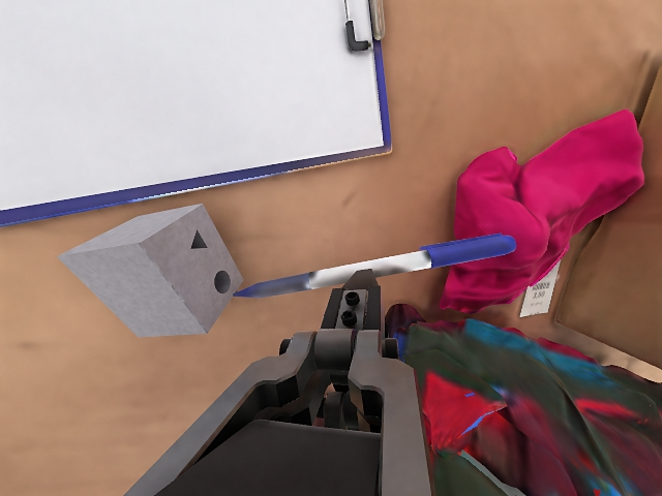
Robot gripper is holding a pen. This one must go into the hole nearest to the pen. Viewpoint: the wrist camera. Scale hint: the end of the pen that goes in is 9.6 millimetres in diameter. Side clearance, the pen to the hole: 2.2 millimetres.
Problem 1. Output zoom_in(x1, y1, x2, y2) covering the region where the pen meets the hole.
zoom_in(180, 240, 290, 350)
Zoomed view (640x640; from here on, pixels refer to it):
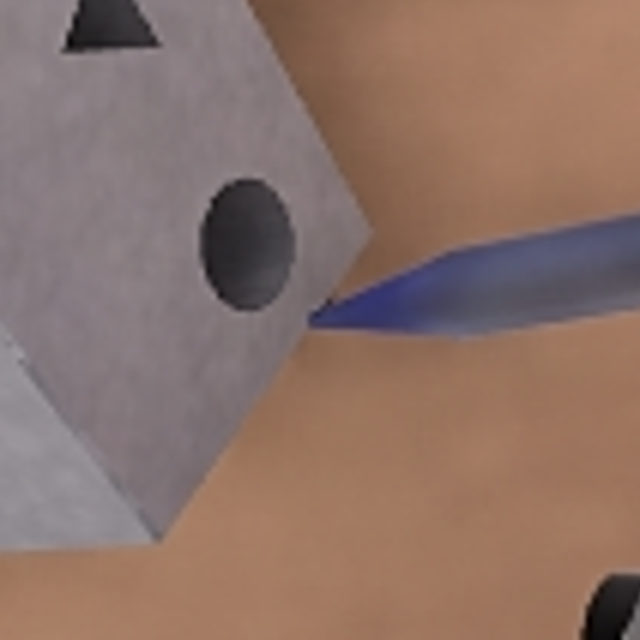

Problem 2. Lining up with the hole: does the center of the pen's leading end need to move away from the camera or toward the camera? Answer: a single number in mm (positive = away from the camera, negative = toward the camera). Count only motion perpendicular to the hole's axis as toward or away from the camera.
+2

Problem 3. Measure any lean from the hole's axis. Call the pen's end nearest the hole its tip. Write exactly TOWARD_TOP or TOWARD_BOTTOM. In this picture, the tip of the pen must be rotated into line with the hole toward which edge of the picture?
TOWARD_TOP

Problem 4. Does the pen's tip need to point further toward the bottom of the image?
No

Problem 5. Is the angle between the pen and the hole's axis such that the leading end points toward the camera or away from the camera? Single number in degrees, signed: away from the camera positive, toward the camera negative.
-7.2

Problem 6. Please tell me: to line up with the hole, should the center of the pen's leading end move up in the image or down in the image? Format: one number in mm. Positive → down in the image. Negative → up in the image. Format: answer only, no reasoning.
-9
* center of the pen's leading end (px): [311, 321]
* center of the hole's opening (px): [249, 244]
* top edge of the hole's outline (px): [247, 176]
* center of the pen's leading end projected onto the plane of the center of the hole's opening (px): [240, 327]
